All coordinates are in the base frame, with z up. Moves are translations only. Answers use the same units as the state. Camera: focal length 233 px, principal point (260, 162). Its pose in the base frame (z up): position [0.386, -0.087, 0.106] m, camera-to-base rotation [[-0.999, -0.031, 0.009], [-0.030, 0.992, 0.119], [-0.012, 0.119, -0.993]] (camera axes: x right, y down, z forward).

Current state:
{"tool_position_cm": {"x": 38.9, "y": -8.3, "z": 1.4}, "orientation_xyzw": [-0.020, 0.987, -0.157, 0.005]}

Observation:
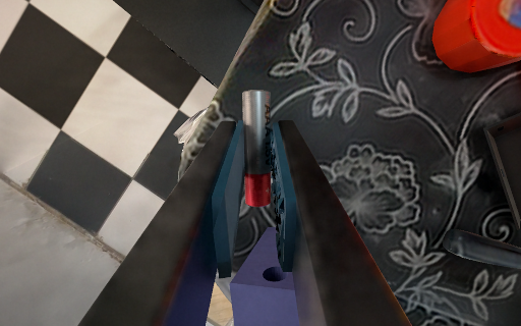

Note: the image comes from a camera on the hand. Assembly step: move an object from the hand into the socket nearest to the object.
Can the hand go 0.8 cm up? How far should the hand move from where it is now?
{"x": 0.0, "y": 0.0, "z": 0.8}
